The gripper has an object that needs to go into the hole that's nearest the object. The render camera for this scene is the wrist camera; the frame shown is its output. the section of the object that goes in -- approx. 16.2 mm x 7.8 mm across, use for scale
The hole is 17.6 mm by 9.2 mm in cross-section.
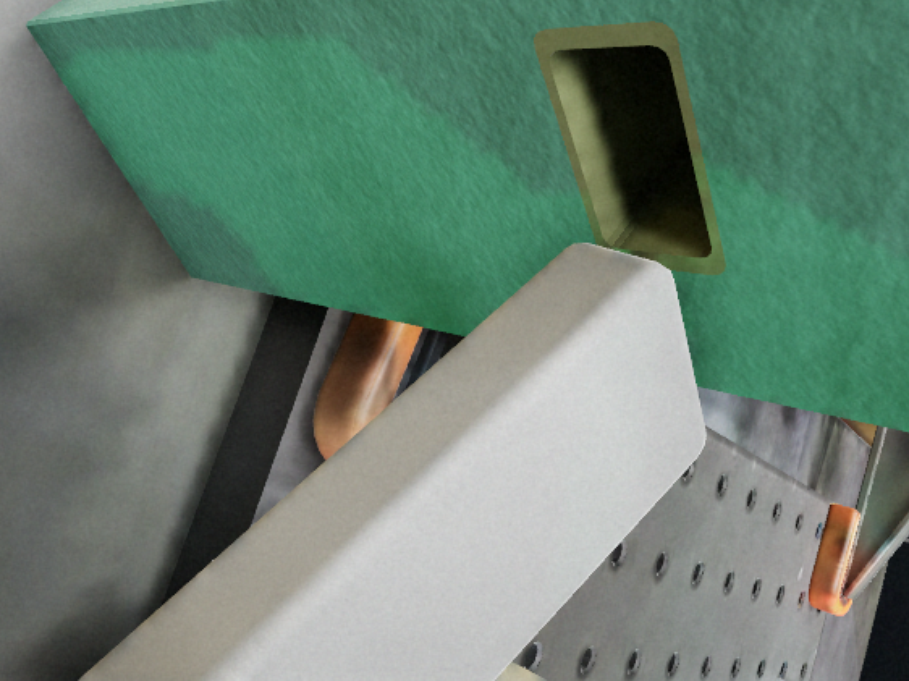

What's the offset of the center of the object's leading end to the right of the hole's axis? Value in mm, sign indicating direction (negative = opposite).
8.1
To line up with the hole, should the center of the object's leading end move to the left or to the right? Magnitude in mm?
Left, 8.1 mm
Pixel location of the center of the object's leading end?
(652, 331)
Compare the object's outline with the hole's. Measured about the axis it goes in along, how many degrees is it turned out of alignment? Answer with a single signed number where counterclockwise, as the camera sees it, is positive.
+2 degrees
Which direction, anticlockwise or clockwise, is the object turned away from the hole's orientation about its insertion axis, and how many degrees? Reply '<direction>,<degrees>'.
anticlockwise,2
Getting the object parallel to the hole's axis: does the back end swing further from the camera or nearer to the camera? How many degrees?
Nearer, 7 deg
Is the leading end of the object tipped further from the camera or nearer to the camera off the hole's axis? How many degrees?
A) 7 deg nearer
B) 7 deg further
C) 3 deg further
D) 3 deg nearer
A
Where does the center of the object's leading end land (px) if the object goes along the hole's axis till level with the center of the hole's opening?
(708, 246)
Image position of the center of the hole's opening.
(632, 158)
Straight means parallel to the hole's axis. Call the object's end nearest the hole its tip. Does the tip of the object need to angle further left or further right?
Further left
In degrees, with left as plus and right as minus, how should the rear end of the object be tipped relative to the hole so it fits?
-10°
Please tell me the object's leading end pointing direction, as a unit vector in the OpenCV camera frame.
[0.72, -0.59, 0.37]
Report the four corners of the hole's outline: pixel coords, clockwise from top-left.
(545, 50), (666, 44), (714, 259), (605, 247)
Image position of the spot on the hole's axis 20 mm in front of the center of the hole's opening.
(484, 346)
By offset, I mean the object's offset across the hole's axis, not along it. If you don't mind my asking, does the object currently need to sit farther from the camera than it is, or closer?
closer
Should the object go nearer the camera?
Yes
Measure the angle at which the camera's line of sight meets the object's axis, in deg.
60 deg
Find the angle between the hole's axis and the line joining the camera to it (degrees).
44 deg
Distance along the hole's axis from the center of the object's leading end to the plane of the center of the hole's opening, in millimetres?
9.4 mm
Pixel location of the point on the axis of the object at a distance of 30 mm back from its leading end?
(316, 660)
